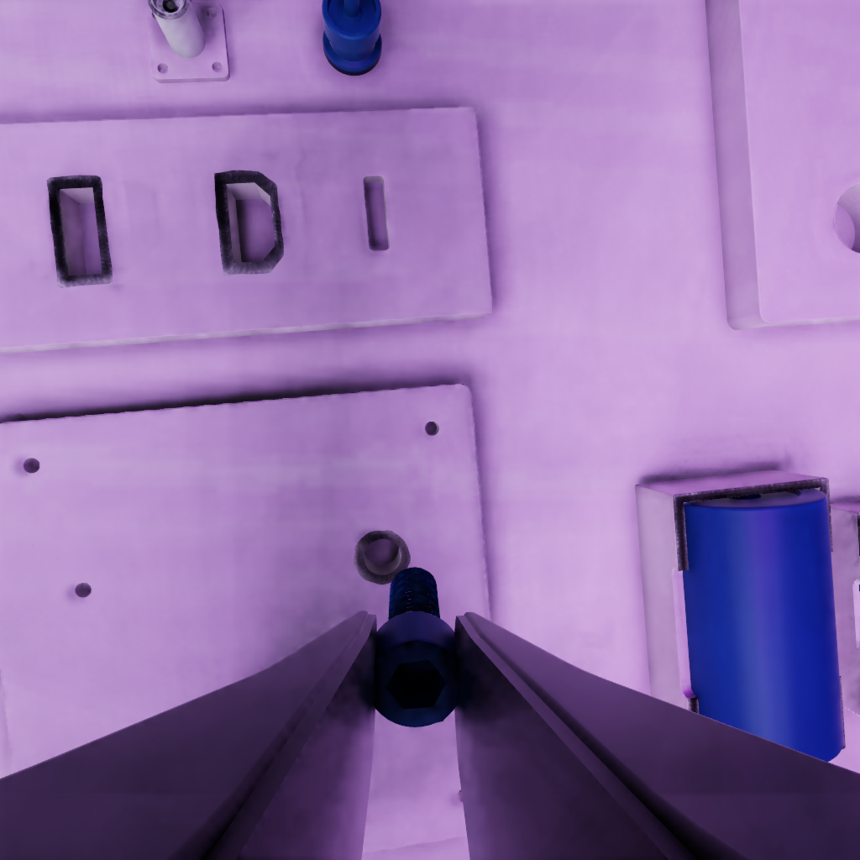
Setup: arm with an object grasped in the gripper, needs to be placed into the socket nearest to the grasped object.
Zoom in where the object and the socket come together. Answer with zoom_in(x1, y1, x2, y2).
zoom_in(280, 460, 560, 740)
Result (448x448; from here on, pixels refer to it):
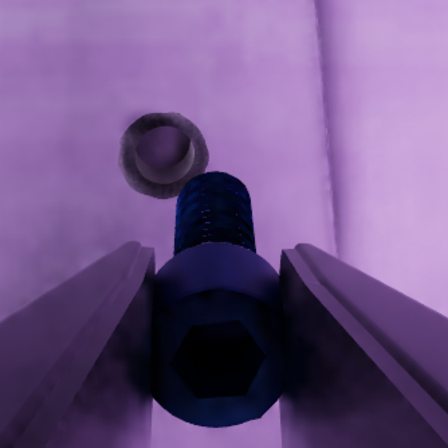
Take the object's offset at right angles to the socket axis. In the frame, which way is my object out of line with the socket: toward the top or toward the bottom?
top
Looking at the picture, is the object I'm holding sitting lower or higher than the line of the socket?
higher
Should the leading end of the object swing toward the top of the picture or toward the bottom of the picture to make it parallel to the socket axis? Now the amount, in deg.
Down, 9.5°
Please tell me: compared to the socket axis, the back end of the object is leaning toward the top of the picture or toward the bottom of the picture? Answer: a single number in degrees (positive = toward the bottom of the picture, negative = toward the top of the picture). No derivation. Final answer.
9.5
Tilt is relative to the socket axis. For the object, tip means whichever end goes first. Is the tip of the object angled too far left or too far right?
Too far right
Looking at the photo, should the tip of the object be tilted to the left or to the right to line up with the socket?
To the left.
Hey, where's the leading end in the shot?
(213, 204)
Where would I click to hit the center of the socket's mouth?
(164, 155)
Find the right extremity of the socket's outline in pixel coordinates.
(194, 154)
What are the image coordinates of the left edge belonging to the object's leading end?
(176, 204)
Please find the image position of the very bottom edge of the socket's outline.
(165, 185)
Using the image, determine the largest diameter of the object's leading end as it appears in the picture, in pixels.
75 px
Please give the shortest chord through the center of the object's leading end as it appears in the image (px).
69 px
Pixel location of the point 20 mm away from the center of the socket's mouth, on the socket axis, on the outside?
(170, 191)
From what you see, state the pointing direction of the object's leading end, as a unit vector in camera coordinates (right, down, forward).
[-0.04, -0.19, 0.98]
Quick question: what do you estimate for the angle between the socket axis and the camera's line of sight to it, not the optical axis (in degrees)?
13.4°
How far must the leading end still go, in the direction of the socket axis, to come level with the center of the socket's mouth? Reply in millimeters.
Unclear when looking along the axis: about 28 to 44 mm. A look from the side would help.
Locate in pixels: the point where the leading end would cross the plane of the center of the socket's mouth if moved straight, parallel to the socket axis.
(190, 127)
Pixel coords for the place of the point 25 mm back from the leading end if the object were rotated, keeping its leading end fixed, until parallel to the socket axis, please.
(240, 289)
